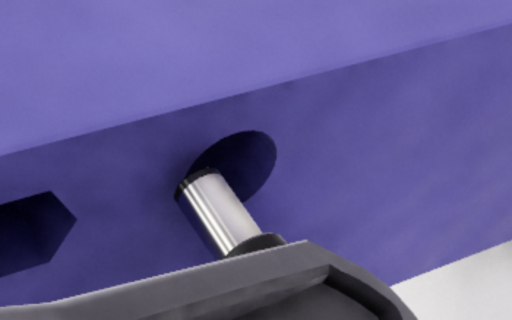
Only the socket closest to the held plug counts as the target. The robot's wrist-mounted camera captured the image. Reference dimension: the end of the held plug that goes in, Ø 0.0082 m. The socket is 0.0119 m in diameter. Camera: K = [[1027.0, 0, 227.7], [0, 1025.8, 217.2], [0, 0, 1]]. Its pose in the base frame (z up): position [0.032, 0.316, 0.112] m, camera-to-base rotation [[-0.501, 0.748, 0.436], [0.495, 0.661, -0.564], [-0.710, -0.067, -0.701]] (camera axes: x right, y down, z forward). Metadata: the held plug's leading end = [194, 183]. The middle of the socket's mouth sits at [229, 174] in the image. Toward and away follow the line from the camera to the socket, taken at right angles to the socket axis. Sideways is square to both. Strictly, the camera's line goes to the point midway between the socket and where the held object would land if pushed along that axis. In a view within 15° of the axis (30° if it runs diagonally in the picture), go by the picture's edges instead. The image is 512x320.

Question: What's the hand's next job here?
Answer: Swing the held plug's back end 10° nearer to the camera, pivoting on its leading end. Shift the held plug 3.5 mm to the right and 4.5 mm further from the camera. Then push it straight in.
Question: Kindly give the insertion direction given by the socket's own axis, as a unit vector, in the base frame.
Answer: [0.00, -1.00, 0.00]
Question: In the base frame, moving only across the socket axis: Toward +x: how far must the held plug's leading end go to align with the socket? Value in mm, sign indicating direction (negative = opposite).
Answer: -0.7
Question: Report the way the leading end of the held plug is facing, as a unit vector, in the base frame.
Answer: [-0.12, -0.99, 0.13]
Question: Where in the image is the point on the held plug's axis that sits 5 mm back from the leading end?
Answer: [219, 219]
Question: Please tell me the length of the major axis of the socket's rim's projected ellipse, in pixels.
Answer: 110
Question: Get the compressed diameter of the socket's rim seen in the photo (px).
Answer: 65
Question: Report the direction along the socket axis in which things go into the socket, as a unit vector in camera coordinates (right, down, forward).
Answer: [-0.49, -0.66, 0.56]
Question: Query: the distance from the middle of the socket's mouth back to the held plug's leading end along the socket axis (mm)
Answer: 1.6
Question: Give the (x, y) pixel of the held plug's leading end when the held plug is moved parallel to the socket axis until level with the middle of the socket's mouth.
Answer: [187, 173]
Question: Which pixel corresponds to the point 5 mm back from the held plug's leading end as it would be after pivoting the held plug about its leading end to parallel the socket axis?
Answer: [218, 215]
